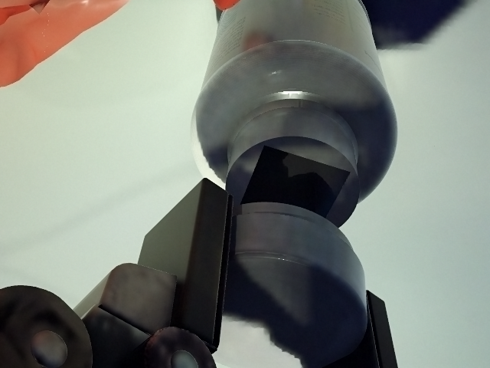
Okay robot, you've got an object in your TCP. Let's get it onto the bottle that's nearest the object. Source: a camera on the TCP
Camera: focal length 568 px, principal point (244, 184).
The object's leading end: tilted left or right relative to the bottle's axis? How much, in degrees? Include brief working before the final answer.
Leading end at (271, 263)
10 mm back along its center line: (267, 299)
If it were straight, that would be at (270, 297)
The difference has a component of 2.3 px left
At about 4.86 px/mm, that's 2.3 / 4.86 = 0.5 mm
Its back end leans asin(0.5 / 10) = 3° that way, so its leading end points right
Answer: Right, 3°

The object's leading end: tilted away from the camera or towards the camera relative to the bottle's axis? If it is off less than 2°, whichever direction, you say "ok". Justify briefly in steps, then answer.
If it were straight, the object would be seen about 45° from end-on
It's seen about 49° from end-on
Its back end leans 49 - 45 = 4° away from the camera, so its leading end points towards the camera
Answer: Towards

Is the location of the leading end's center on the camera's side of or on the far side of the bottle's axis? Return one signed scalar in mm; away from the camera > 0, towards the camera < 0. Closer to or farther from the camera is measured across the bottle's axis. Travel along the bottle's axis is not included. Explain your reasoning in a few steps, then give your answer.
Leading end at (271, 263), bottle at (291, 193)
Gap along the axis ≈ 17.8 mm
Pushed straight on, it lands at (274, 211)
Its miss has a component of 19.0 px away from the camera
Scale that way ≈ 3.25 px/mm
Offset = 19.0 / 3.25 = 5.8 mm
Answer: +5.8

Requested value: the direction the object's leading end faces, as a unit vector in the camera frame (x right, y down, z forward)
[0.12, -0.65, 0.75]

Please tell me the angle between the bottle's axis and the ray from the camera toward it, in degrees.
38°
